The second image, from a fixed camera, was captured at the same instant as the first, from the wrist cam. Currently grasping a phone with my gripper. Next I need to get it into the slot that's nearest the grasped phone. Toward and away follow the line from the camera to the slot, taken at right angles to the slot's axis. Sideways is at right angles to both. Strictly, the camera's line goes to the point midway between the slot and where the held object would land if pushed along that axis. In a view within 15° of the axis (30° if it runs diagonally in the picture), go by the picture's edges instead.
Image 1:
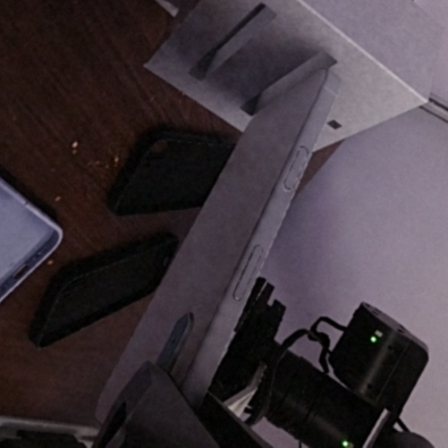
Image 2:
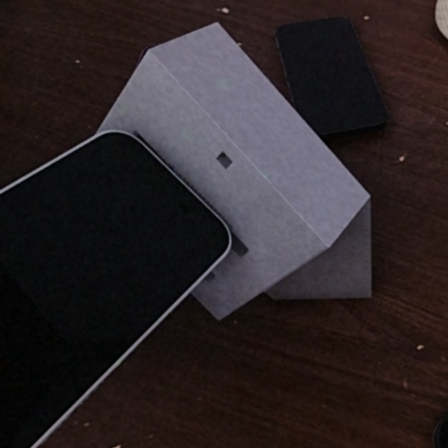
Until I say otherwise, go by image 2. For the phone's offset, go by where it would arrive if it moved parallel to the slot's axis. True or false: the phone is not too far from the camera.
True

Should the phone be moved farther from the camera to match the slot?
Yes

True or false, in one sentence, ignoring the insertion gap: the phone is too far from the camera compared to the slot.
False, it is not too far from the camera.

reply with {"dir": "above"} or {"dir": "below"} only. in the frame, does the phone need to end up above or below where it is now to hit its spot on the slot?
{"dir": "below"}

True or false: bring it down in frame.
True

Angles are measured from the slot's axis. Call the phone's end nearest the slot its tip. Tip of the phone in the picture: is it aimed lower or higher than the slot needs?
higher

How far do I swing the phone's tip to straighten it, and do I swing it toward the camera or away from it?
3°, away from the camera

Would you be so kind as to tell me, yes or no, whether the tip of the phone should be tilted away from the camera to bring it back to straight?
Yes

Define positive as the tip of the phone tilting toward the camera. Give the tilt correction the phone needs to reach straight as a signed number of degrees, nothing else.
-3

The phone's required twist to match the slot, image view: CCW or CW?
CW
